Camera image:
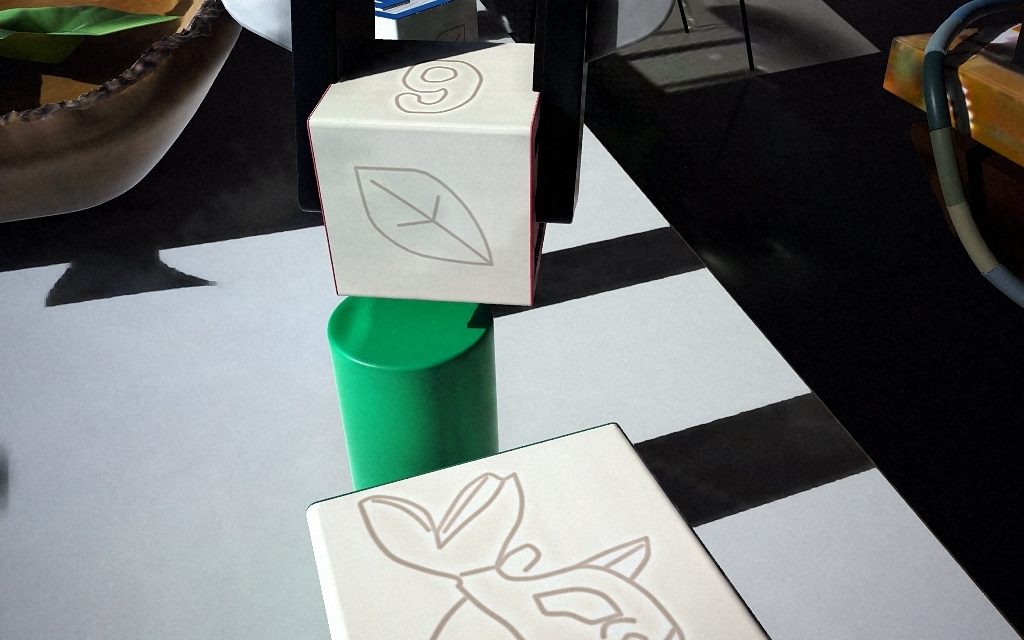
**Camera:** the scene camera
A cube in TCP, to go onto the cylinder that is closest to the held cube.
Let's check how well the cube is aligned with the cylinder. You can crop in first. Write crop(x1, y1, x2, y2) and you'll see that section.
crop(160, 10, 700, 550)
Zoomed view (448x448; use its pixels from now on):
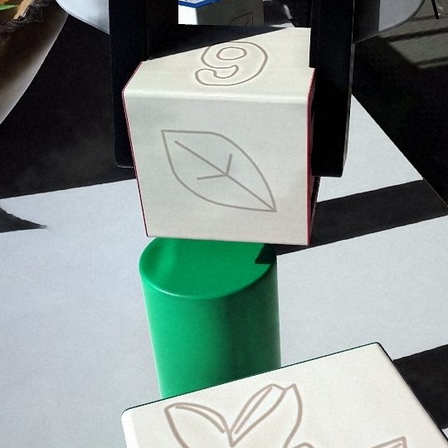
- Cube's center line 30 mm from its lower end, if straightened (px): (231, 50)
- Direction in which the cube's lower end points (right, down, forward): [0.01, 0.78, 0.63]
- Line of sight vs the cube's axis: 56 deg
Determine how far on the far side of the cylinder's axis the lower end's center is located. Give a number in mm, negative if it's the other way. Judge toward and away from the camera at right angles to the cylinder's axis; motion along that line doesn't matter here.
0
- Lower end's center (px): (241, 198)
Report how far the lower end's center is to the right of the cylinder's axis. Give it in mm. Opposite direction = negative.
8
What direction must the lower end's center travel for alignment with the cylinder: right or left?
Left
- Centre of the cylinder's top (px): (208, 254)
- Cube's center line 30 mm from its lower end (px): (231, 56)
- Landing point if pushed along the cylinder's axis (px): (244, 250)
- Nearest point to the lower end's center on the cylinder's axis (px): (203, 202)
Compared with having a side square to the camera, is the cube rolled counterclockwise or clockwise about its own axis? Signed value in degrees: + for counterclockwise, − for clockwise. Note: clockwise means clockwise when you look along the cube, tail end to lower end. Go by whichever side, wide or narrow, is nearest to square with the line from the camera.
-12
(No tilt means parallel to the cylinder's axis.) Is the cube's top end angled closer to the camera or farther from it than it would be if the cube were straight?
It's angled closer to the camera.
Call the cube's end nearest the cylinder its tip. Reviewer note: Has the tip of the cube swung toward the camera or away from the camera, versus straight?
The tip has swung 5° away from the camera.
